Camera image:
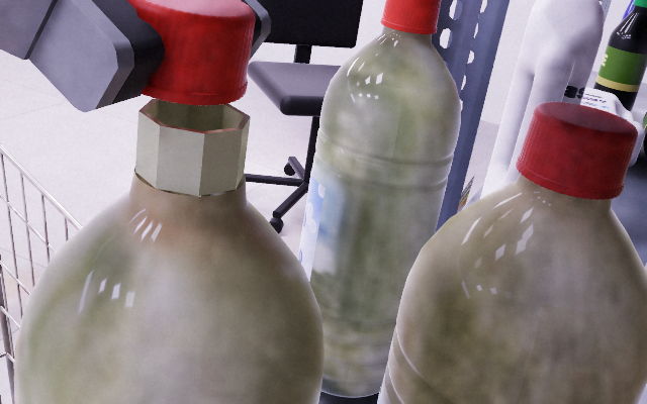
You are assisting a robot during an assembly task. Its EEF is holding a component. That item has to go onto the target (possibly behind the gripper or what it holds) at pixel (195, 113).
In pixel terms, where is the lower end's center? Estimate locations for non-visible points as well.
(179, 79)
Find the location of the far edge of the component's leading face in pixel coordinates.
(182, 58)
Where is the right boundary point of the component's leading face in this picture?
(245, 90)
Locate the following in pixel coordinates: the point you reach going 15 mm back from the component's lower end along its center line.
(188, 15)
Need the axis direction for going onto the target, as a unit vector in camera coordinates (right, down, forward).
[-0.15, 0.90, 0.41]
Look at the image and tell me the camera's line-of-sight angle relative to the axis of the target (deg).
71°
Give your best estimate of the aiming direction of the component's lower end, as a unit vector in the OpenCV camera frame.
[-0.22, 0.87, 0.45]
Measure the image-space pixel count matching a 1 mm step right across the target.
4.4
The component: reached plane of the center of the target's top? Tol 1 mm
No
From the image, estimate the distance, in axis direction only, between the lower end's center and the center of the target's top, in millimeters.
6 mm
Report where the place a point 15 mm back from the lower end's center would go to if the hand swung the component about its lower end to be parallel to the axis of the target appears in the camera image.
(184, 14)
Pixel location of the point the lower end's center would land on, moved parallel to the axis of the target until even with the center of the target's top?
(177, 104)
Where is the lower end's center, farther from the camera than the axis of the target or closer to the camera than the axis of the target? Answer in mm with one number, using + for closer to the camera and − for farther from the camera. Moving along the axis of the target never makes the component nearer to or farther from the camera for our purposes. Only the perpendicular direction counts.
-5
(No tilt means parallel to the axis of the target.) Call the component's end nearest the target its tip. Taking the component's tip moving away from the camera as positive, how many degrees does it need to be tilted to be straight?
-3°
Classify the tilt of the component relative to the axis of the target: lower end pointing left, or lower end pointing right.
Left
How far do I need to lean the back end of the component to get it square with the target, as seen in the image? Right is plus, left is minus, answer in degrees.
-4°
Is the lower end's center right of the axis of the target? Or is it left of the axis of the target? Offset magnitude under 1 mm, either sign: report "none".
Left
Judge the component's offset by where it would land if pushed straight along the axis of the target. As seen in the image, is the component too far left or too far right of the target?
Too far left
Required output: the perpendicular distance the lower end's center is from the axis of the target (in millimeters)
7 mm
